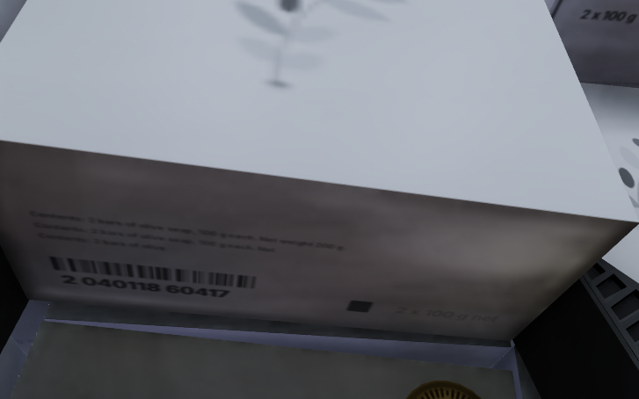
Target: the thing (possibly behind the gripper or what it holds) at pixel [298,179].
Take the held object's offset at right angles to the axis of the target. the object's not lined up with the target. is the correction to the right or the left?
to the right

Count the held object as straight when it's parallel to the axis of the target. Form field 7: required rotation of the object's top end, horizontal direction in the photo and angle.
Left, 3°
